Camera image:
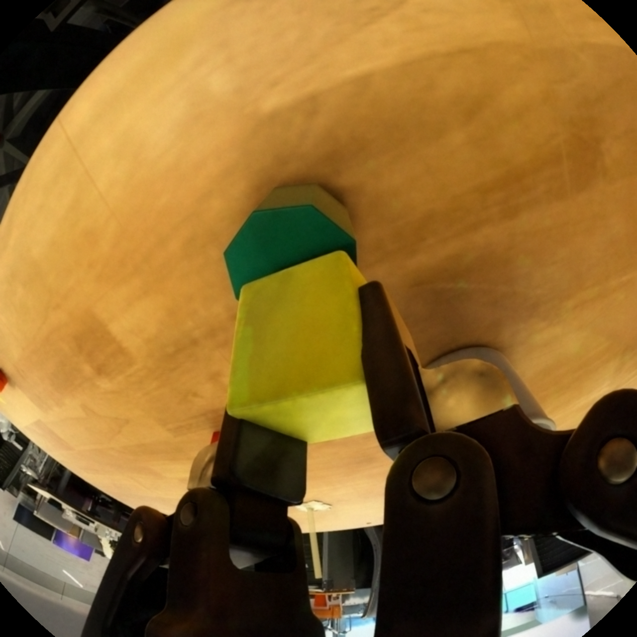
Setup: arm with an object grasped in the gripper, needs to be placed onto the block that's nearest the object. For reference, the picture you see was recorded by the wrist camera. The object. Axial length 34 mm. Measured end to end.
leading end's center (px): [318, 299]
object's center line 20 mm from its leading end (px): [325, 362]
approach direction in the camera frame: [0.01, -0.59, 0.81]
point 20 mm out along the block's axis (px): [282, 312]
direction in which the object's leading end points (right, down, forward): [-0.08, -0.76, 0.64]
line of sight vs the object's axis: 46°
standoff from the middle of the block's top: 6.2 mm
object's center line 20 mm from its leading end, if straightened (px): [317, 349]

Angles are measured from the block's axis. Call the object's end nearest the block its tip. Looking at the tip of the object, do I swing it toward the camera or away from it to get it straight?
Away

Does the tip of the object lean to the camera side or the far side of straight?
It leans to the camera side, by 13°.

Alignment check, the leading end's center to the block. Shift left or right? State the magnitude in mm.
8.5 mm left

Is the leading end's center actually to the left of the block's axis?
no

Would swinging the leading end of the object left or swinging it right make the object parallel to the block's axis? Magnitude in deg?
7° right

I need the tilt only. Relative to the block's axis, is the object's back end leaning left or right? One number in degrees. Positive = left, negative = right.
-7

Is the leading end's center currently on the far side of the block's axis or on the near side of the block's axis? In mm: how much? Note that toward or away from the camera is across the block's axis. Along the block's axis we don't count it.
4.3 mm to the far side

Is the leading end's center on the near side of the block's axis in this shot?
no
